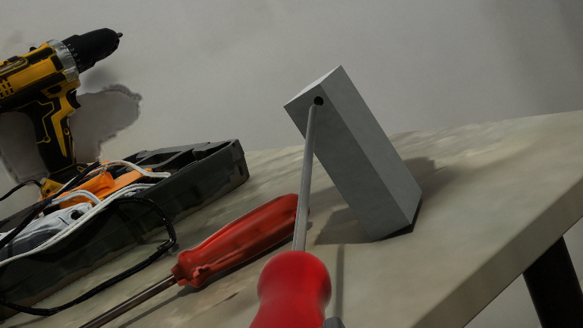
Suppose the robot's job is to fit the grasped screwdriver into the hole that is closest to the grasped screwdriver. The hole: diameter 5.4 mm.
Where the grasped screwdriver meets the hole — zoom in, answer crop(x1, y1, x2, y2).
crop(270, 60, 370, 160)
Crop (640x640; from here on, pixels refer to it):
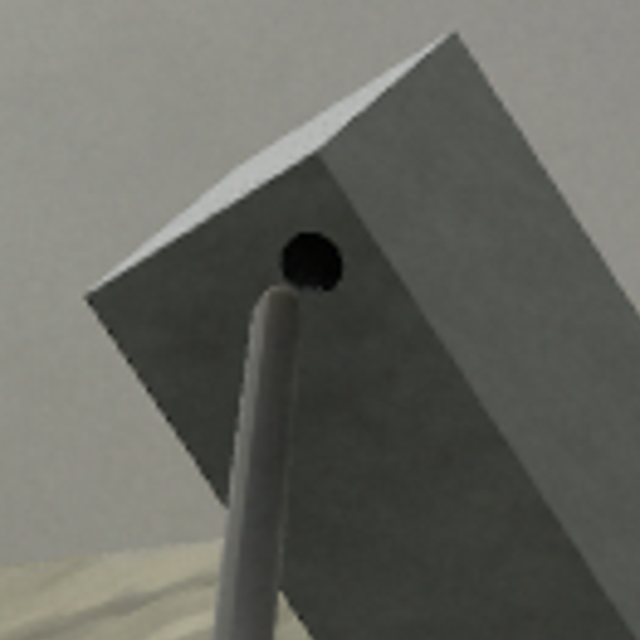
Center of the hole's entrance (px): (311, 263)
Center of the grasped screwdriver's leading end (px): (280, 292)
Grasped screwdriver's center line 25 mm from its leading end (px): (269, 392)
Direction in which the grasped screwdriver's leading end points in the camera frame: [0.06, -0.38, 0.92]
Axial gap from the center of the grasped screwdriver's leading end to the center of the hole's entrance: 0.009 m
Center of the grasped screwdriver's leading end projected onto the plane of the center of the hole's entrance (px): (310, 263)
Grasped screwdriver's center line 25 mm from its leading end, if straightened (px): (189, 378)

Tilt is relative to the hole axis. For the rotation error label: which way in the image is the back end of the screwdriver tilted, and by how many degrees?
Right, 14°

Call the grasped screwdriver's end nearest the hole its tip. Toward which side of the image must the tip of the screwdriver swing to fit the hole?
Right

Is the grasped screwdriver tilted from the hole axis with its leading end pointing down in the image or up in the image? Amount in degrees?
2° up
